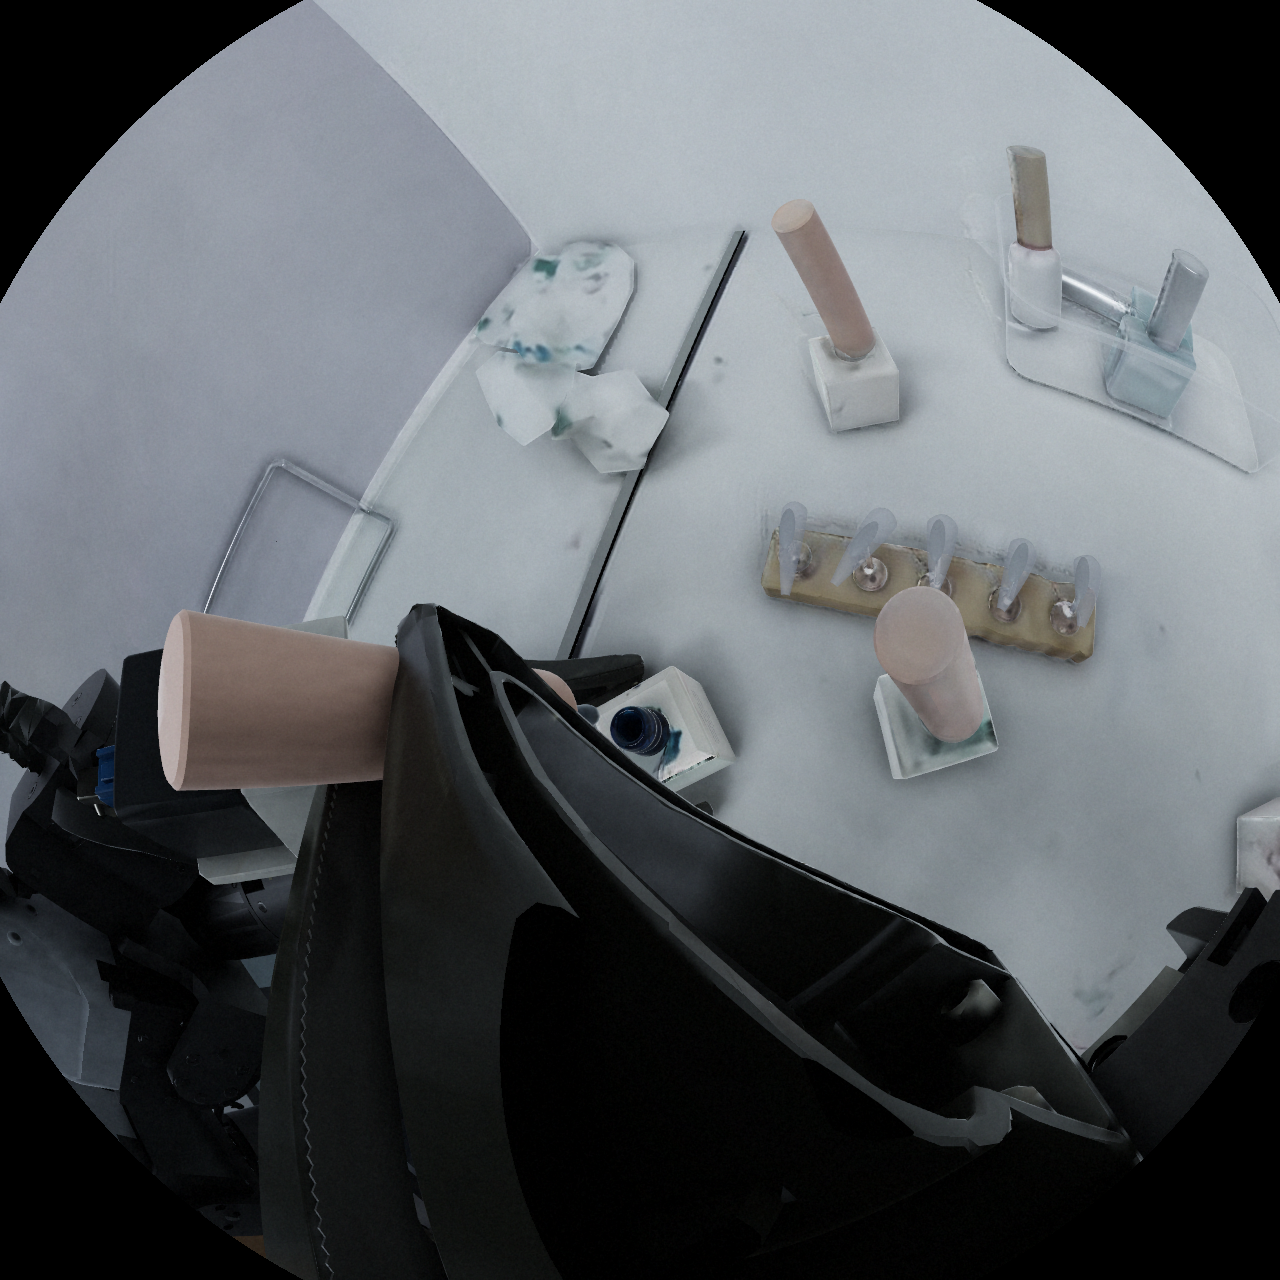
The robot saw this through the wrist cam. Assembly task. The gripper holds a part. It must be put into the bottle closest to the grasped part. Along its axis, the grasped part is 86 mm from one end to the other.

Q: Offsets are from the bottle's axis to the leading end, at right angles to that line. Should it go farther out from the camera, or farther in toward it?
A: Farther out from the camera, 2.7 mm.
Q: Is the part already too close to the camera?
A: Yes
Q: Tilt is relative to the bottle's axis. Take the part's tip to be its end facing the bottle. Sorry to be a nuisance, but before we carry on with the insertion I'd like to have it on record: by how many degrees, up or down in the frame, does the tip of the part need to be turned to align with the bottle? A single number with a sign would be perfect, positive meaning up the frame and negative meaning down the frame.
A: -6°
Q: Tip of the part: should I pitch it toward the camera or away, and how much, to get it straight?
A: Toward, 9°
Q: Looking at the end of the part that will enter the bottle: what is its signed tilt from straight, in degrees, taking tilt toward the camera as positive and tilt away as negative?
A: -9°
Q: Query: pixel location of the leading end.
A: (592, 715)
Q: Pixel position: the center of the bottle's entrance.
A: (628, 727)
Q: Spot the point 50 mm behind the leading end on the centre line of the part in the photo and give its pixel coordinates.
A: (442, 714)
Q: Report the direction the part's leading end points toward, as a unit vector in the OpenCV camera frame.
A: [0.28, 0.14, 0.95]
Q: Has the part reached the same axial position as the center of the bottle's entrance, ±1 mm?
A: No
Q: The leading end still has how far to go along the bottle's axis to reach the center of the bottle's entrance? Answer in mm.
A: 24.2 mm
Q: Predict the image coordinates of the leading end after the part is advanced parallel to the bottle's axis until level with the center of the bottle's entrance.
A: (637, 728)
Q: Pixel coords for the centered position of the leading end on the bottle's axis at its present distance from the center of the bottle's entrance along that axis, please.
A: (581, 714)
